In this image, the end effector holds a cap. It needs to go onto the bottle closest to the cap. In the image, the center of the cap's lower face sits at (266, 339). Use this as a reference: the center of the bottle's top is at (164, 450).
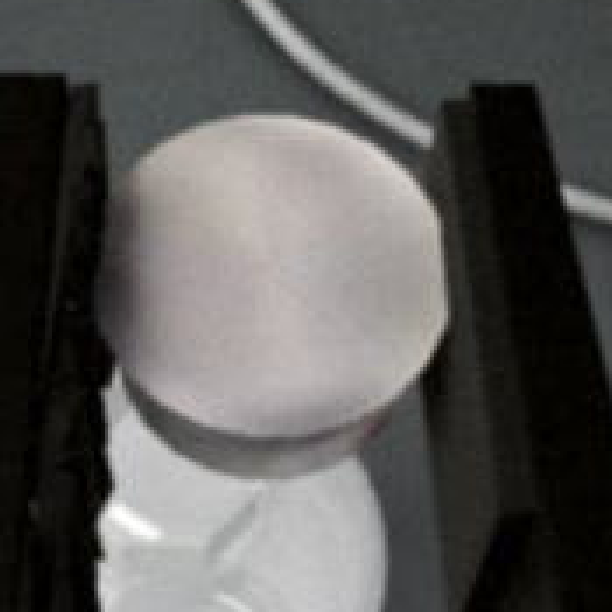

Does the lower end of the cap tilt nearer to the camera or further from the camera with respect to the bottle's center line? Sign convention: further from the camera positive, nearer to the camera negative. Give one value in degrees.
-0.6
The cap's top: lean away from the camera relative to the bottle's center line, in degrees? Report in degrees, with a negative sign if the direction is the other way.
+0.6
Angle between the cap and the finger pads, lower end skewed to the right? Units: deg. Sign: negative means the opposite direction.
0.0
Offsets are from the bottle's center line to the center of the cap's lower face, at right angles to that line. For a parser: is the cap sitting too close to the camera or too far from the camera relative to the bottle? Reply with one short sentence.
It is too far from the camera.
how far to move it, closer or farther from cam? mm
closer, 1 mm
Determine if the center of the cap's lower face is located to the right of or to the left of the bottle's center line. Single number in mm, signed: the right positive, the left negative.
+11
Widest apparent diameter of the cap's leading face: 298 px
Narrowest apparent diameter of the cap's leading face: 269 px
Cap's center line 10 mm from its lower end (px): (270, 297)
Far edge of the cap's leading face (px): (266, 210)
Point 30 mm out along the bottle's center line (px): (157, 356)
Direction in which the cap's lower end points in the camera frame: [-0.11, 0.44, 0.89]
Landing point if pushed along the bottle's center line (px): (254, 441)
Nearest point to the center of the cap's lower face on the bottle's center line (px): (157, 348)
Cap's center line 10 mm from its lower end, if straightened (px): (270, 298)
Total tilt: 0.7°
